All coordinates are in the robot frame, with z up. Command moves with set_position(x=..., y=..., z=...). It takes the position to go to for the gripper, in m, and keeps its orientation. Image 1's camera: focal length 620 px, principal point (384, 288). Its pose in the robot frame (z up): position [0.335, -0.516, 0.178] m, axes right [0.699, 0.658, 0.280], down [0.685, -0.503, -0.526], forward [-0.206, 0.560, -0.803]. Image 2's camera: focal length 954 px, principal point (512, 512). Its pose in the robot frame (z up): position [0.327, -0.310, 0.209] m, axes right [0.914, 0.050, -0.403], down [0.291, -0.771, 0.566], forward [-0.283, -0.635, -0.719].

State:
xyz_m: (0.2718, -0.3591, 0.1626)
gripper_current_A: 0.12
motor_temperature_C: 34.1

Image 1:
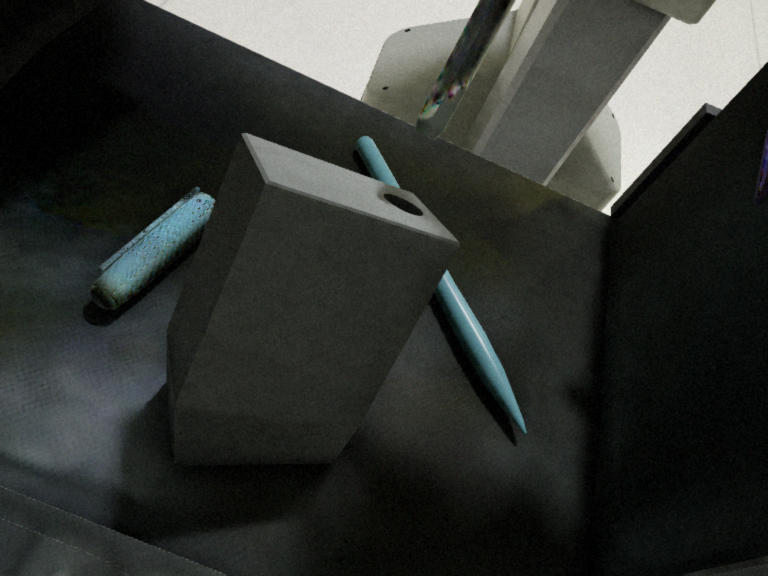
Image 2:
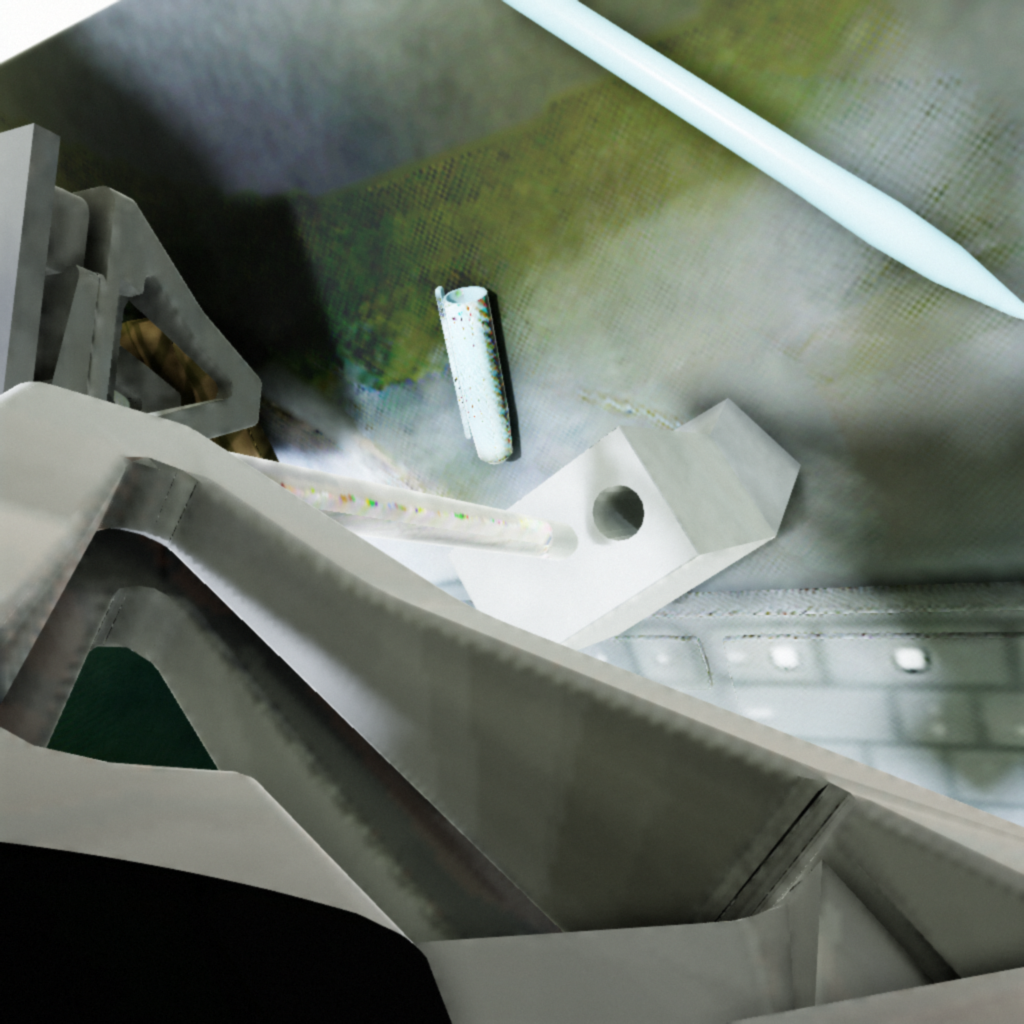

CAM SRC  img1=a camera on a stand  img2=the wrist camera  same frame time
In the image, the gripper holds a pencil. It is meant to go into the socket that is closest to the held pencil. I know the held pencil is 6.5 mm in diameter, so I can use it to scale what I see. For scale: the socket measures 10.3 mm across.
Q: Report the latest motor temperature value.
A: 34.1 C

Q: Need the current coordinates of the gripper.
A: (0.2718, -0.3591, 0.1626)

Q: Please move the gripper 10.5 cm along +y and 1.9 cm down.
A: set_position(x=0.2718, y=-0.2541, z=0.1436)
